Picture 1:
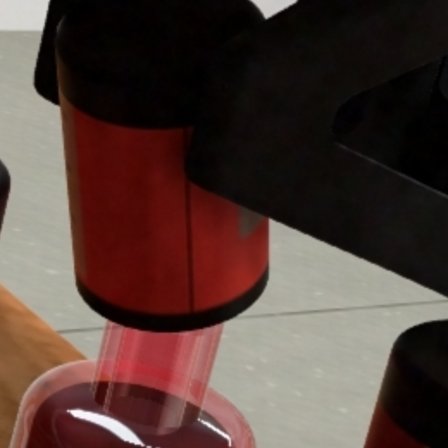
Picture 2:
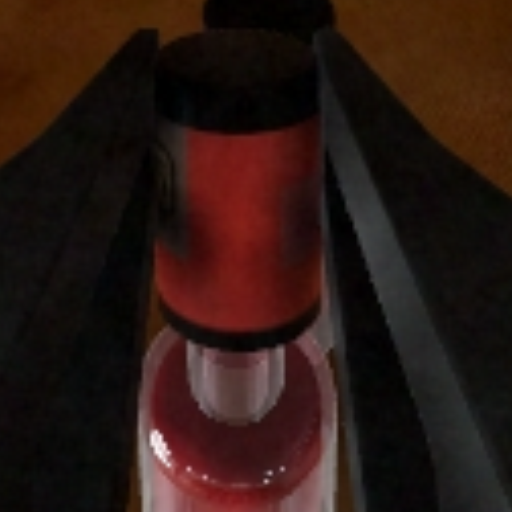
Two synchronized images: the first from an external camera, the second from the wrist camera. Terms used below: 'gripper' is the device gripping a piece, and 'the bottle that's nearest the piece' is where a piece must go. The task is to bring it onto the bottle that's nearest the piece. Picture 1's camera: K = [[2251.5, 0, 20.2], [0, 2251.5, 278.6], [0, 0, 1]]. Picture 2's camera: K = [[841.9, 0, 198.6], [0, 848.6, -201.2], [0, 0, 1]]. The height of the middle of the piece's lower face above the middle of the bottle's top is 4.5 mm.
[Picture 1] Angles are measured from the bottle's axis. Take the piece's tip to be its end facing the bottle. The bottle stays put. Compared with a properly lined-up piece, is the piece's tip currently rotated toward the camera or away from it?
The tip is rotated 16° away from the camera.

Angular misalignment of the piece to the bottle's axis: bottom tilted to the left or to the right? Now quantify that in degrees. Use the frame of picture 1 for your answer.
13° right

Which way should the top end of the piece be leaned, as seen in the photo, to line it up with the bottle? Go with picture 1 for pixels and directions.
Right
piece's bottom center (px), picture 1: (171, 271)
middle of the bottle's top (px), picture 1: (168, 309)
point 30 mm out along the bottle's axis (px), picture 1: (229, 58)
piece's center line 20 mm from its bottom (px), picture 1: (165, 121)
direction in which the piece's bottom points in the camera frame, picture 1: [0.08, 0.79, 0.60]
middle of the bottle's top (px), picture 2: (235, 318)
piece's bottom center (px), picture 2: (238, 293)
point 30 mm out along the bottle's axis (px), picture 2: (232, 149)
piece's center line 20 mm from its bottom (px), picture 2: (237, 143)
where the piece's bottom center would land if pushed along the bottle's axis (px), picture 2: (239, 316)
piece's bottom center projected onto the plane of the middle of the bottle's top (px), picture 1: (162, 307)
